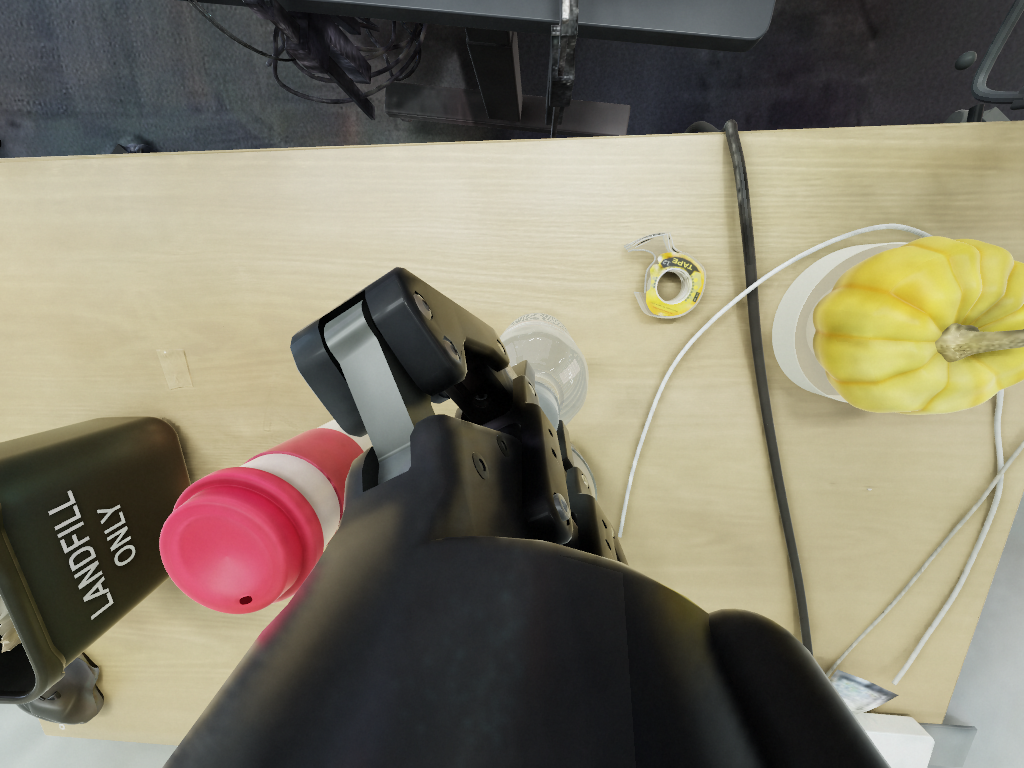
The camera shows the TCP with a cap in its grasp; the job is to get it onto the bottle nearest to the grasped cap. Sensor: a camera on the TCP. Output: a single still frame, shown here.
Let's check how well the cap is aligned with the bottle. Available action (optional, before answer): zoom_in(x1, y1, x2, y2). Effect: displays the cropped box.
zoom_in(470, 360, 570, 460)
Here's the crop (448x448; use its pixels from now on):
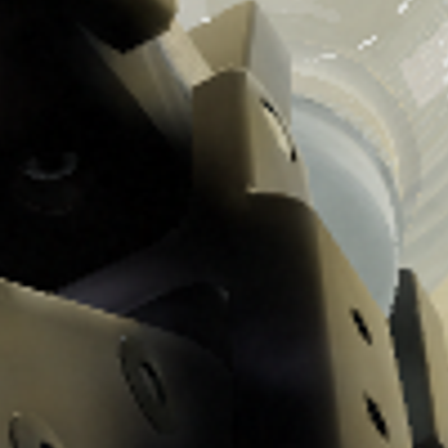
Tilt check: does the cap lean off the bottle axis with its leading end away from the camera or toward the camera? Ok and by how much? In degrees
4° toward
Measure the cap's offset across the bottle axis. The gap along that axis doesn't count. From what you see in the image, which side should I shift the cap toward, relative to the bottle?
The right
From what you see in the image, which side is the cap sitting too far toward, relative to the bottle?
The left
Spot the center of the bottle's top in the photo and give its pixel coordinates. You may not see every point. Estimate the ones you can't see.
(280, 185)
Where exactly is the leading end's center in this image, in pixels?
(255, 227)
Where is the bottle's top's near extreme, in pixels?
(291, 70)
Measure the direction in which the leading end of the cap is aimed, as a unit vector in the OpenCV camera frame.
[0.06, -0.32, 0.95]
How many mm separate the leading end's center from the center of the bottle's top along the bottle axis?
15 mm
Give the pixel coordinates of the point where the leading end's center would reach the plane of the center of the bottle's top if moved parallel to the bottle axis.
(260, 184)
